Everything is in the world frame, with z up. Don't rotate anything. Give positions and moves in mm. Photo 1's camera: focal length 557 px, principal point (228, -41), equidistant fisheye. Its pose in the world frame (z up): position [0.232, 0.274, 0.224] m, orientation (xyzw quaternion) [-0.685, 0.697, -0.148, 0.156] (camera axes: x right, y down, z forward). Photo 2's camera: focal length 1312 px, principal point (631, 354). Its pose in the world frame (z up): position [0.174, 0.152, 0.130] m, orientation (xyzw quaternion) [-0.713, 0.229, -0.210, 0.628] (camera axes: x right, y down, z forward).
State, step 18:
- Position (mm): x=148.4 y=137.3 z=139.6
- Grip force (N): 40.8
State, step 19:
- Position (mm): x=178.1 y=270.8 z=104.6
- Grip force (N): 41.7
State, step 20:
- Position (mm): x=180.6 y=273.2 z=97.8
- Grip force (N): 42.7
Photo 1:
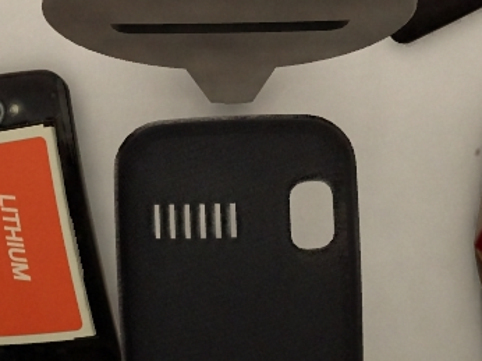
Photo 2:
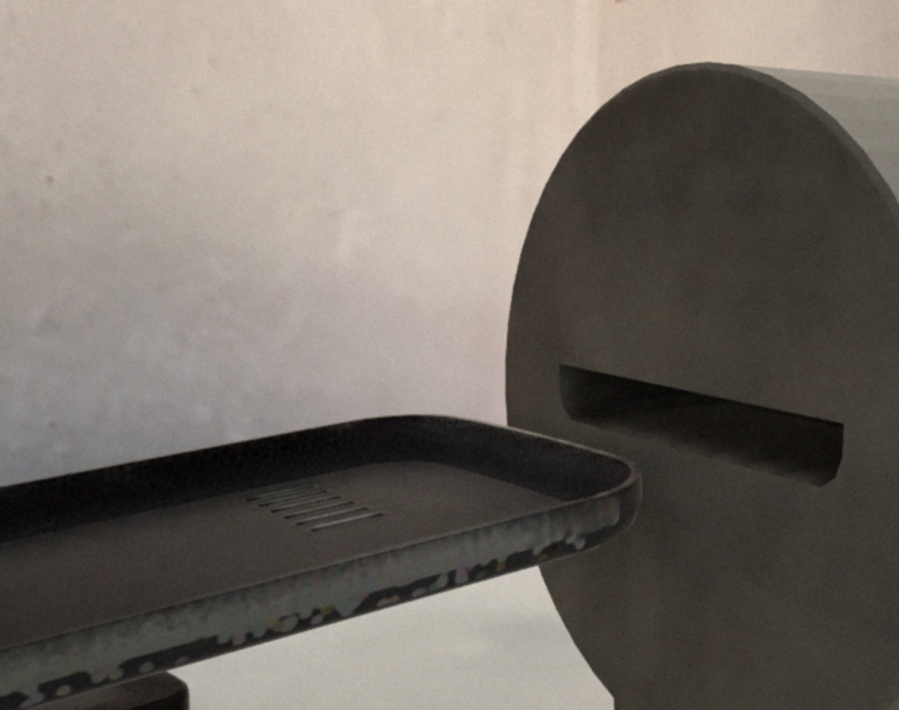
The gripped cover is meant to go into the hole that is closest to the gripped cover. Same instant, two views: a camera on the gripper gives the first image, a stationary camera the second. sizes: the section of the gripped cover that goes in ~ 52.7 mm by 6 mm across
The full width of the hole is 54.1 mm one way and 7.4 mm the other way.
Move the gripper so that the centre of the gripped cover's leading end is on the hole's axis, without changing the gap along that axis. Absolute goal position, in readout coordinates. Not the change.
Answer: x=180.6 y=273.5 z=100.0
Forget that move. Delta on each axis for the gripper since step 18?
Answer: x=32.2 y=135.9 z=-41.8
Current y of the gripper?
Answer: 273.2 mm
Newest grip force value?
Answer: 42.7 N
